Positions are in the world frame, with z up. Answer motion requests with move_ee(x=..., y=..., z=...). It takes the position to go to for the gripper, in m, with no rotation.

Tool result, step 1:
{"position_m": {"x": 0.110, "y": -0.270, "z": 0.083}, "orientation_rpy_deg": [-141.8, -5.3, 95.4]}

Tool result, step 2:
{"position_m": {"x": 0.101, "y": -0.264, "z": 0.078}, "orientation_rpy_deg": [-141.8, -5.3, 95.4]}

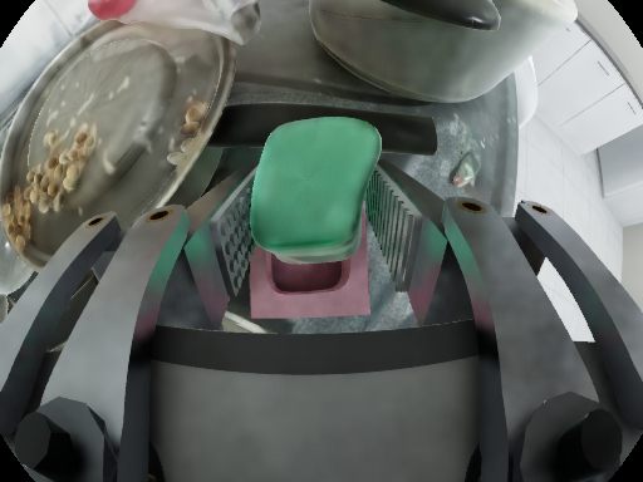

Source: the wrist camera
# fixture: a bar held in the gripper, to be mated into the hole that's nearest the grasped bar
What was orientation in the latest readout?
[-141.8, -5.3, 95.4]
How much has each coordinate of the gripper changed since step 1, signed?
{"x": -0.009, "y": 0.006, "z": -0.005}
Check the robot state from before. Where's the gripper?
{"x": 0.101, "y": -0.264, "z": 0.078}
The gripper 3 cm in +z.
move_ee(x=0.101, y=-0.264, z=0.108)
